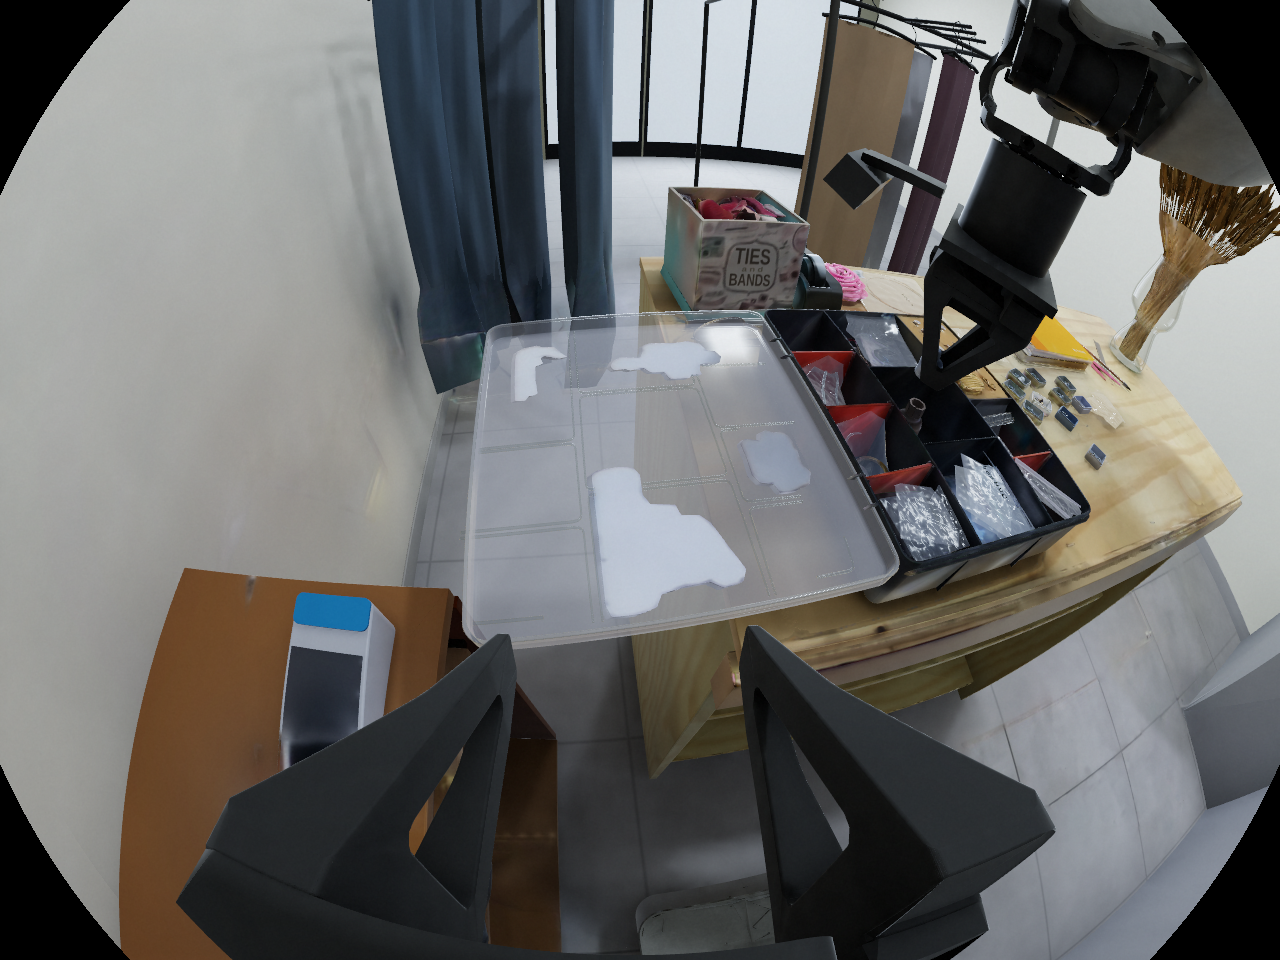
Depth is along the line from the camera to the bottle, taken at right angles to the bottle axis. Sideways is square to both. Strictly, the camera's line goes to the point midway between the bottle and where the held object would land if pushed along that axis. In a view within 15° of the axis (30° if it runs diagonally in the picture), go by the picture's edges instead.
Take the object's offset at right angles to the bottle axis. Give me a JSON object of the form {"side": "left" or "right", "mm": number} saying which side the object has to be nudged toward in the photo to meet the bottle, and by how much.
{"side": "right", "mm": 4.0}
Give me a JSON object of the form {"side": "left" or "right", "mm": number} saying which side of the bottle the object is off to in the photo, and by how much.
{"side": "left", "mm": 4.0}
